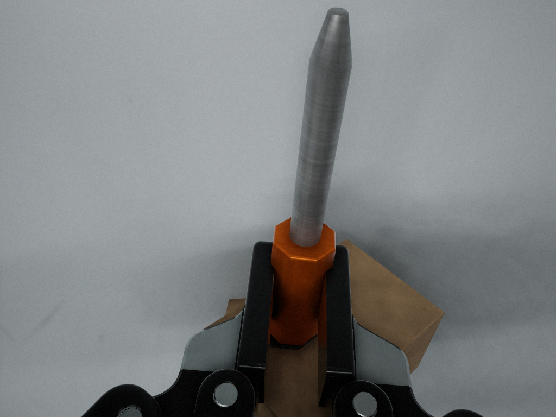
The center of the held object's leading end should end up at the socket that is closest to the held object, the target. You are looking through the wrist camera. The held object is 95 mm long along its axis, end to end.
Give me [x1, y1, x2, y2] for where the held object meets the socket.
[160, 197, 380, 417]
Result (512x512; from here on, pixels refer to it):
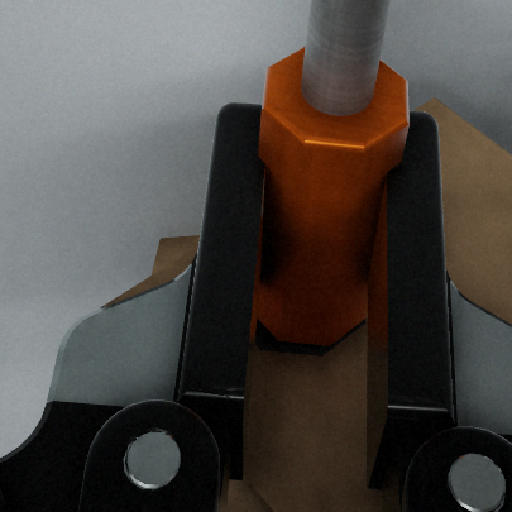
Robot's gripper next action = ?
Tilt the held object's back end 2° farther from the camera, pivoting on its leading end. Shift the held object 1.6 mm left and 1.9 mm farther from the camera. Then slide it straight in.
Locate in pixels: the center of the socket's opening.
[295, 290]
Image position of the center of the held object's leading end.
[306, 294]
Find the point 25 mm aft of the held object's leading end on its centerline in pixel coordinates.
[324, 176]
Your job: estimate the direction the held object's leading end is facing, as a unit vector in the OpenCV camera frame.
[-0.06, 0.74, 0.67]
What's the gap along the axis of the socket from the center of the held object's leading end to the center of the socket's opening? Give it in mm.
2.2 mm
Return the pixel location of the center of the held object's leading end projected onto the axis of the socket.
[296, 281]
